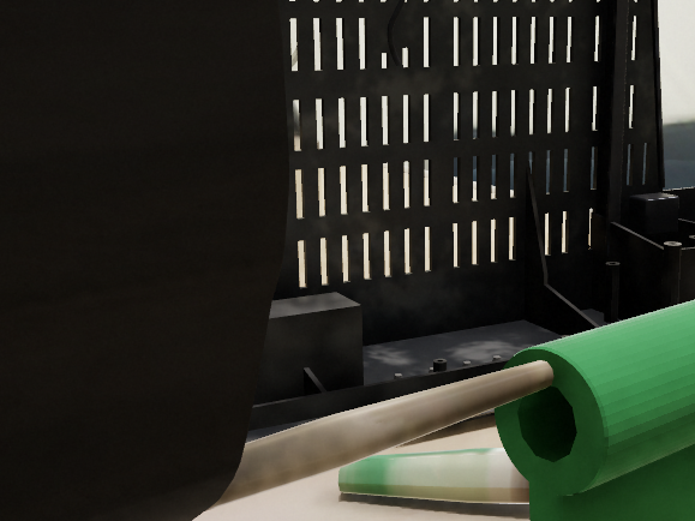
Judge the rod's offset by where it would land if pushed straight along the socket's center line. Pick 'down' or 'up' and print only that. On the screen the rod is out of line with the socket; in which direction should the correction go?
down

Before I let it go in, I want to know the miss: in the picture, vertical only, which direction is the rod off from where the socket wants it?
Up

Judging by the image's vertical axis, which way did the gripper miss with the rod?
Up

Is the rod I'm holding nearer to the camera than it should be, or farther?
It's nearer than it should be.

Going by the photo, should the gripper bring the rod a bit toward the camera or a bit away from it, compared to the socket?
A bit away from the camera, 3.2 mm.

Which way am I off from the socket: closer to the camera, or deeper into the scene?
Closer to the camera.
